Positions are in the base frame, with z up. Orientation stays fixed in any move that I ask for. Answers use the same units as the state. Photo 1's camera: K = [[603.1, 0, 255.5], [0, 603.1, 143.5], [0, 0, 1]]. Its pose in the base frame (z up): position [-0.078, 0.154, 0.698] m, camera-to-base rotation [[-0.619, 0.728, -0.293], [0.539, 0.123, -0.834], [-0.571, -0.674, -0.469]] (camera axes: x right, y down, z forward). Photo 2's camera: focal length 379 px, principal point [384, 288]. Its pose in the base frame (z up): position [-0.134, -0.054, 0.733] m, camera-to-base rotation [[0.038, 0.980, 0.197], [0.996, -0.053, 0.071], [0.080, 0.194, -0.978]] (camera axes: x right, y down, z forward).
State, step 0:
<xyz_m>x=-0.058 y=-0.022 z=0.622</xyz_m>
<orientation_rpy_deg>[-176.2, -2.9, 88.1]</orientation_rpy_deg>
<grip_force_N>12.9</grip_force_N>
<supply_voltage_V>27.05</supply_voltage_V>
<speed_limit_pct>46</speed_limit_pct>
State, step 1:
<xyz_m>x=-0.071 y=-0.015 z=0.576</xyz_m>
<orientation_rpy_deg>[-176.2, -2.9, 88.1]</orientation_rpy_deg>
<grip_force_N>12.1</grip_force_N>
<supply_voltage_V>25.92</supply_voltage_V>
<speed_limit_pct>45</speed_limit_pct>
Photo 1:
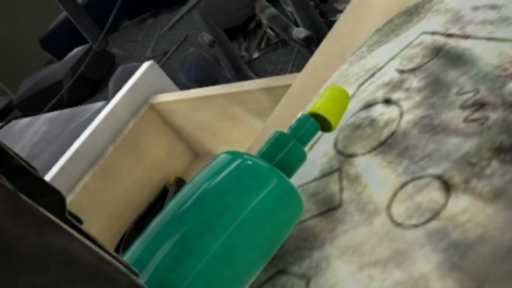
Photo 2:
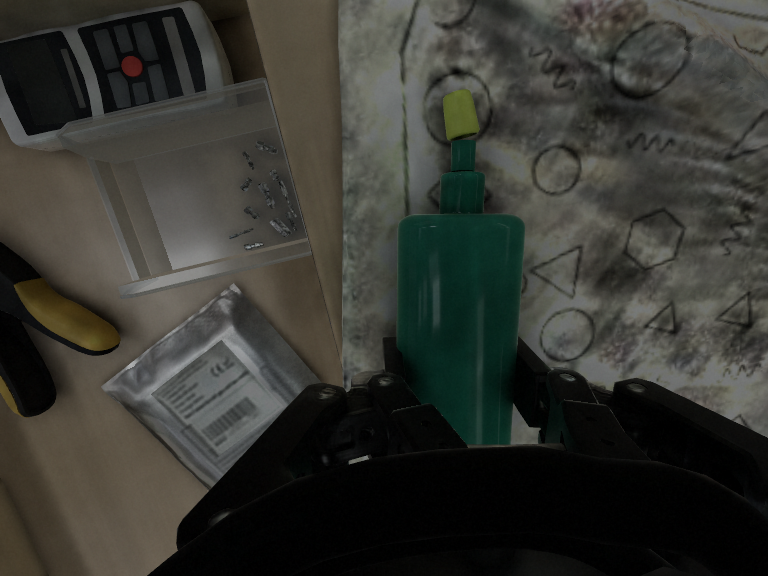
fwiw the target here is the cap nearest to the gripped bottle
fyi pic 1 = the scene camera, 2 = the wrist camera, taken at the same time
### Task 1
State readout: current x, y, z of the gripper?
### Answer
x=-0.071 y=-0.015 z=0.576

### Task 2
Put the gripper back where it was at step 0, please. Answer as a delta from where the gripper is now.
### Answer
x=0.013 y=-0.007 z=0.046
